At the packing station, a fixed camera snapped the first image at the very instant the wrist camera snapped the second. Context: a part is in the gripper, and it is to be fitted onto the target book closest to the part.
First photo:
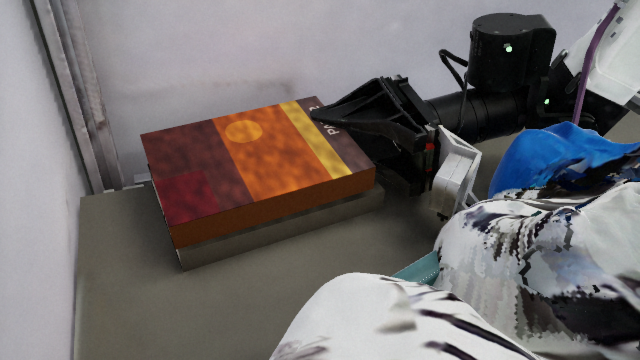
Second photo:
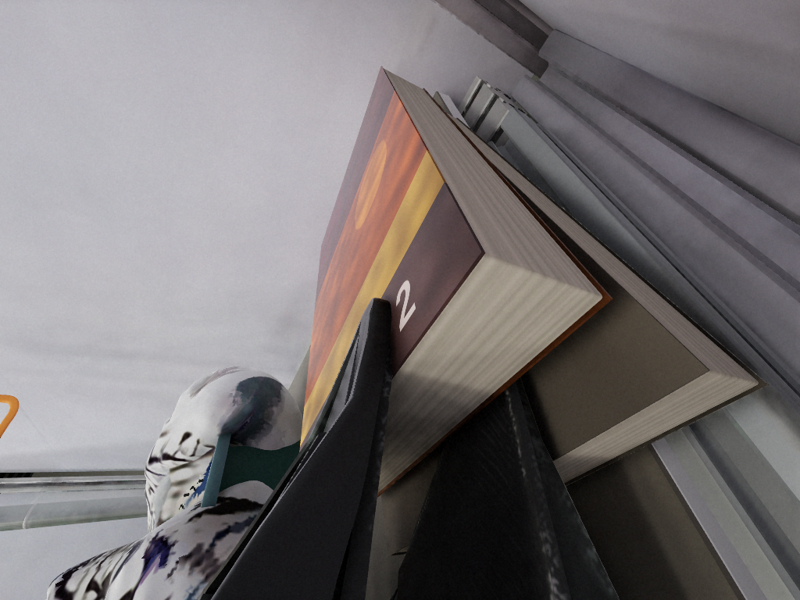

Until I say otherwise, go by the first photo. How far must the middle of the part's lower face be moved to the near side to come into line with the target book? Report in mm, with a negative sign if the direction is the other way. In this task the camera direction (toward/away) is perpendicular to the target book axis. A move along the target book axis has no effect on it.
-0.8
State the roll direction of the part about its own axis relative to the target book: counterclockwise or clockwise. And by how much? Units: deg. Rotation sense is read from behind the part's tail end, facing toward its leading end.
1° clockwise
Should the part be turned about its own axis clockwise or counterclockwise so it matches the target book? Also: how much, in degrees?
1° counterclockwise
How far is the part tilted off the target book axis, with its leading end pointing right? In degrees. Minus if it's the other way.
2
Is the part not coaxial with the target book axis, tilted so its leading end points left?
no
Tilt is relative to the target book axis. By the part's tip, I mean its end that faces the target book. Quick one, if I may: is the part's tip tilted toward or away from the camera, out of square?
Away
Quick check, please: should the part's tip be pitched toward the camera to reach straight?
Yes
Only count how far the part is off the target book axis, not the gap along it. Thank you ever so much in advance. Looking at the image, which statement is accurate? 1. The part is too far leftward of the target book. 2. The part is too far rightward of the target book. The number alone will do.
1
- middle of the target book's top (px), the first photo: (265, 177)
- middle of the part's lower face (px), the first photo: (257, 172)
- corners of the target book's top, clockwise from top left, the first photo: (146, 163), (325, 123), (386, 190), (179, 254)
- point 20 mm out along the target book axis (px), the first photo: (264, 161)
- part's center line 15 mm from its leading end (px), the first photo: (256, 160)
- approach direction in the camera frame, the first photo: [-0.06, 0.77, 0.64]
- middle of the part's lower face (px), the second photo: (398, 262)
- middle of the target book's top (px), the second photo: (411, 277)
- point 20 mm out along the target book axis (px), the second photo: (375, 268)
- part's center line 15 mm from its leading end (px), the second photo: (370, 254)
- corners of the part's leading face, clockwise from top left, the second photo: (424, 88), (612, 298), (361, 513), (353, 255)
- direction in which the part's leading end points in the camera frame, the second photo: [0.90, 0.22, 0.37]
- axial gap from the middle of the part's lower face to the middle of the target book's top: 7.0 mm
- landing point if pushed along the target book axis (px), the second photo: (410, 266)
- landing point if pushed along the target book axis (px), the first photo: (257, 177)
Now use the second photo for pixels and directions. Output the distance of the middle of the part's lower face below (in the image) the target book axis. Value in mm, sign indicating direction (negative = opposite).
-5.6
